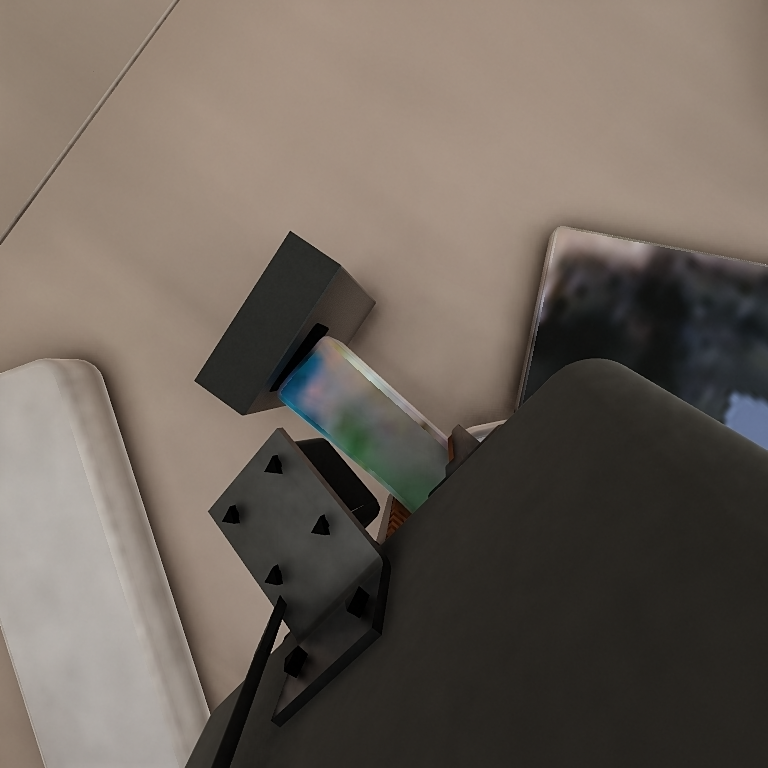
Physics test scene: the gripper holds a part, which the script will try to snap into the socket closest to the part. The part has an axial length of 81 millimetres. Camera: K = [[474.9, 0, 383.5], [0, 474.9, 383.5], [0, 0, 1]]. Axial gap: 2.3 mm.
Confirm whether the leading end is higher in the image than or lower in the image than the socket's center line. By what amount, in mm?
Lower, 0.5 mm
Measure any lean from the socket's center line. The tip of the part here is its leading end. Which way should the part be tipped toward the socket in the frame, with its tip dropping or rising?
dropping
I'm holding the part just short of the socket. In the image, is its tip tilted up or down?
Up
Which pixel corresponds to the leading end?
(305, 363)
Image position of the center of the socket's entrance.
(300, 358)
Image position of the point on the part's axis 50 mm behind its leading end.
(401, 446)
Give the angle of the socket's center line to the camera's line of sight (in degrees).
75.4 deg
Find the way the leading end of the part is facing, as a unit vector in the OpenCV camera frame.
[-0.76, -0.65, 0.08]
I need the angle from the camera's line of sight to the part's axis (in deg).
76.8 deg
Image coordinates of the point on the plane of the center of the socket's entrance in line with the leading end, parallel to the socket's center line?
(301, 359)
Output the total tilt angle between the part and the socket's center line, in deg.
5.8 deg
